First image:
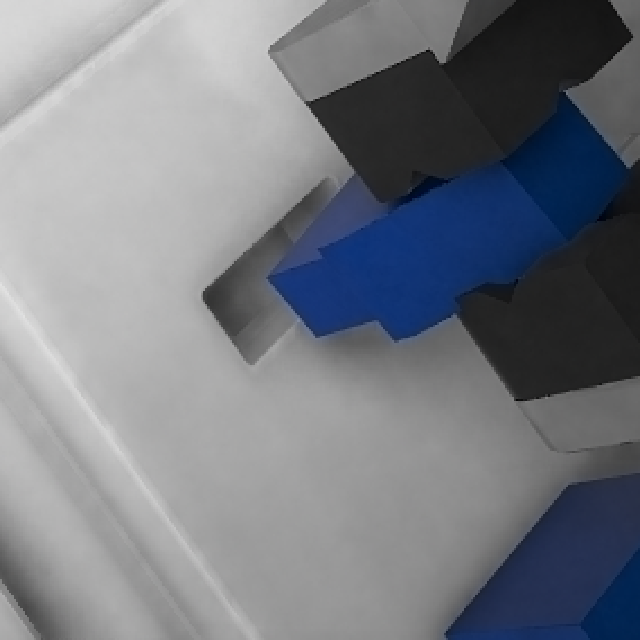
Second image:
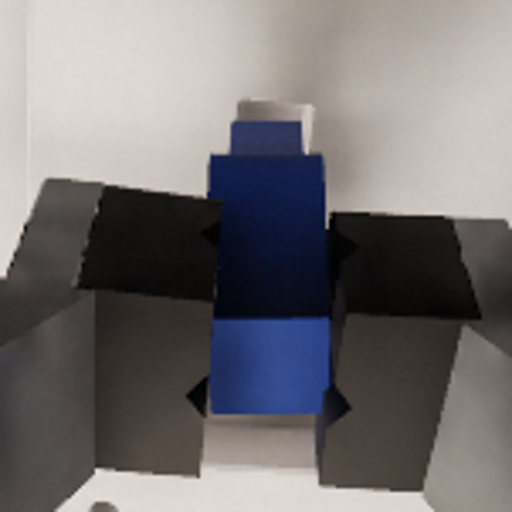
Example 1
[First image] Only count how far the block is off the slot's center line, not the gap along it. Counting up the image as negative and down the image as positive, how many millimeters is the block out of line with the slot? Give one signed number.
-0.7 mm
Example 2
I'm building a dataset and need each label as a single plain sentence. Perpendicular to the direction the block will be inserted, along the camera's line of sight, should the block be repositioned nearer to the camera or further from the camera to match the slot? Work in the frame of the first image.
It should be repositioned nearer to the camera.
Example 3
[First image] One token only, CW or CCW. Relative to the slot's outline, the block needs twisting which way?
CW
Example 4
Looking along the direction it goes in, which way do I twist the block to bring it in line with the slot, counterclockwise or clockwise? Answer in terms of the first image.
Twist it 5° clockwise.
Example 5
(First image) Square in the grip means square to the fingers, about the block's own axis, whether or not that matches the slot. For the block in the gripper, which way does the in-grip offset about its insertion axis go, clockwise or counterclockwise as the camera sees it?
counterclockwise
